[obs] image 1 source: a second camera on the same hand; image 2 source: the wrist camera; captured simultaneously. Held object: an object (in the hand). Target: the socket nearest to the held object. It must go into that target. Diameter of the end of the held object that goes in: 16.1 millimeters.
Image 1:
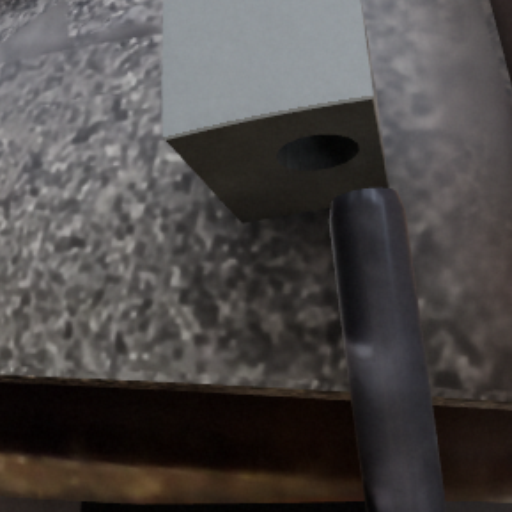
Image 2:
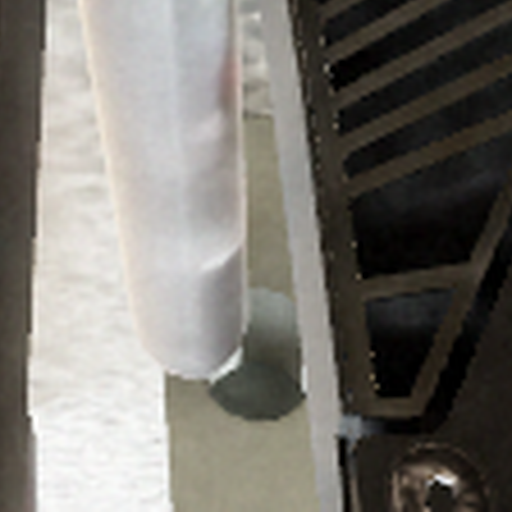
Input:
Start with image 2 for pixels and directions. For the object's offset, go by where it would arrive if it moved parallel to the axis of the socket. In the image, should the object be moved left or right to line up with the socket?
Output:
Right

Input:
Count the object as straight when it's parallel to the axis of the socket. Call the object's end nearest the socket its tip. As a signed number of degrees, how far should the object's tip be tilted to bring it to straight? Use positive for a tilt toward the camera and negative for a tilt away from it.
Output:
-4°

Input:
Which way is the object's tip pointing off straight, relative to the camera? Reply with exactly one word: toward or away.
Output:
toward

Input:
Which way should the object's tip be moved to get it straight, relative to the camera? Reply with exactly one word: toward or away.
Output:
away
